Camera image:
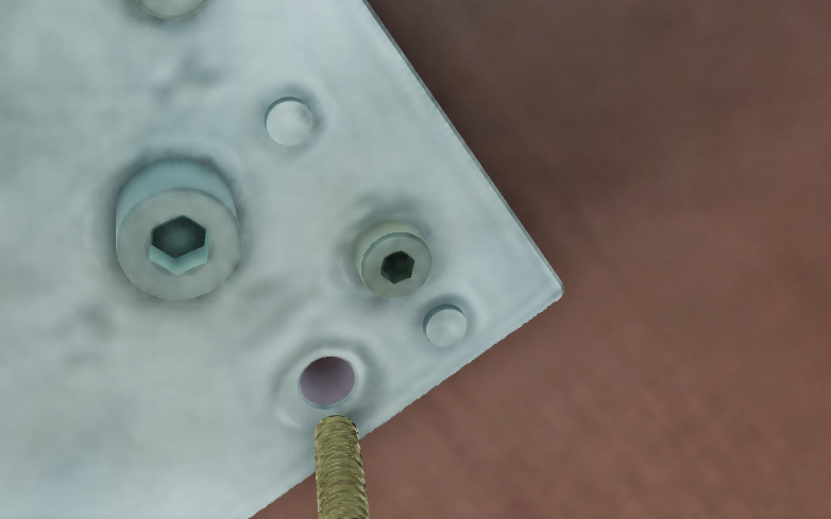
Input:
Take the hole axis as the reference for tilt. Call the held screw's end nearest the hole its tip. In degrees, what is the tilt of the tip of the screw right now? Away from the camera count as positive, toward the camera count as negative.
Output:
+7°
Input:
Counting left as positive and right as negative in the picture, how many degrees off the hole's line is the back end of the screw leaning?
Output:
6°
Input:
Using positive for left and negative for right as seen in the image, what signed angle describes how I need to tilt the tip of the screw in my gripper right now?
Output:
6°
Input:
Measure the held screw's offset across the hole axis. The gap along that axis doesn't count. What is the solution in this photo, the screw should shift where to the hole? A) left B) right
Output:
B
